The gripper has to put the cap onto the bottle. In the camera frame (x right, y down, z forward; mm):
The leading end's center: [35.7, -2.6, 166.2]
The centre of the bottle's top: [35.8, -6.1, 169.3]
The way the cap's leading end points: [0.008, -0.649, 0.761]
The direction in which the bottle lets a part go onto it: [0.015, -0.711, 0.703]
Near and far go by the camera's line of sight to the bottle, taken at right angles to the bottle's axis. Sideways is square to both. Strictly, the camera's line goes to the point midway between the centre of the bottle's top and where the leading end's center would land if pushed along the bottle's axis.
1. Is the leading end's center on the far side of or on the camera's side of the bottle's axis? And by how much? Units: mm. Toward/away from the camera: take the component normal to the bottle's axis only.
0.2 mm to the far side
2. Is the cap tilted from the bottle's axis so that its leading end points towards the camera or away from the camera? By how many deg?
5 deg away
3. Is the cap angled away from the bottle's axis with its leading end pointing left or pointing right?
Left
